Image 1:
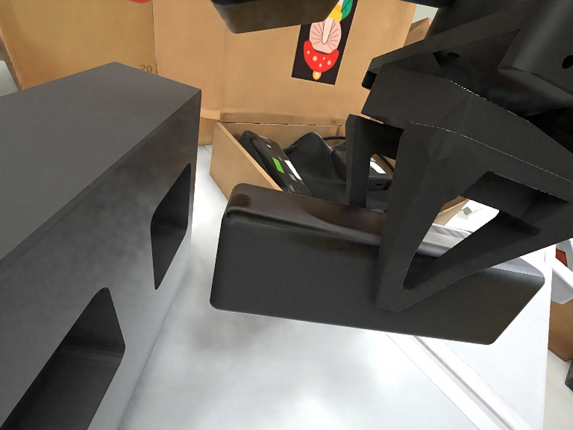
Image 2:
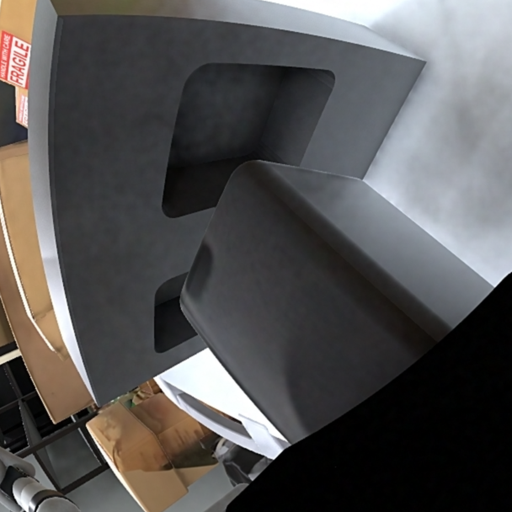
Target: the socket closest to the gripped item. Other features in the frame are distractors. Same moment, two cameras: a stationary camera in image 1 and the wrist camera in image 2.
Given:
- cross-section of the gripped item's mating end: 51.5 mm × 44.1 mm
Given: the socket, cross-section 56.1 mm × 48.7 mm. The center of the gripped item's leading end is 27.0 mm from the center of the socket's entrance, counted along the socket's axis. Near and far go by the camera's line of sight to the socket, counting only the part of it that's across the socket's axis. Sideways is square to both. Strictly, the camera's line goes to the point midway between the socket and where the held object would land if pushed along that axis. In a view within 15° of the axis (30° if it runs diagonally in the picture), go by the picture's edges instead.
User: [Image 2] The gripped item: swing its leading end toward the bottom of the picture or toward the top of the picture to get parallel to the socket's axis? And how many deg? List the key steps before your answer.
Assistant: Leading end at [269, 232]
30 mm back along its center line: [346, 308]
If it were straight, that would be at [347, 310]
The difference has a component of 1.8 px toward the top of the picture
At about 4.12 px/mm, that's 1.8 / 4.12 = 0.4 mm
Its back end leans asin(0.4 / 30) = 1° that way, so its leading end points toward the bottom of the picture
Answer: Up, 1°
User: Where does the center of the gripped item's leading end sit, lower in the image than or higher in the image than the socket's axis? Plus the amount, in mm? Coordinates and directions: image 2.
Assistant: Lower, 15.2 mm
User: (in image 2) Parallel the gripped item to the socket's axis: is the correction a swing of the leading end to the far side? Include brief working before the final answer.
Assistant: If it were straight, the gripped item would be seen about 62° from end-on
It's seen about 58° from end-on
Its back end leans 62 - 58 = 4° to the near side, so its leading end points to the far side
Answer: No
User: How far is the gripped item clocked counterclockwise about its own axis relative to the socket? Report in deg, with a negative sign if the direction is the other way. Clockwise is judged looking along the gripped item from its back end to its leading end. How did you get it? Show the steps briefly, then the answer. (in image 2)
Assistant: Across its leading end, its midline runs from [241, 289] to [304, 167]
Matched to the socket, that would run from [254, 284] to [289, 167]
So it's rolled about 15° clockwise
Answer: -15
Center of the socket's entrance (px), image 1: [173, 225]
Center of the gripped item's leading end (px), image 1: [221, 241]
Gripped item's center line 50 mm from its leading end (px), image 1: [319, 257]
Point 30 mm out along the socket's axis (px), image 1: [229, 239]
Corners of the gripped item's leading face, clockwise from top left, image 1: [233, 181], [221, 257], [207, 310], [221, 216]
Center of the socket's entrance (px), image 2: [251, 139]
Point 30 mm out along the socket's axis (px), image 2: [315, 198]
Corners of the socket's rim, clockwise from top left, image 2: [189, 62], [341, 71], [291, 186], [159, 223]
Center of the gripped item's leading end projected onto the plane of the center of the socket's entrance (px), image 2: [216, 175]
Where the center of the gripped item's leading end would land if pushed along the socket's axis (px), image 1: [164, 228]
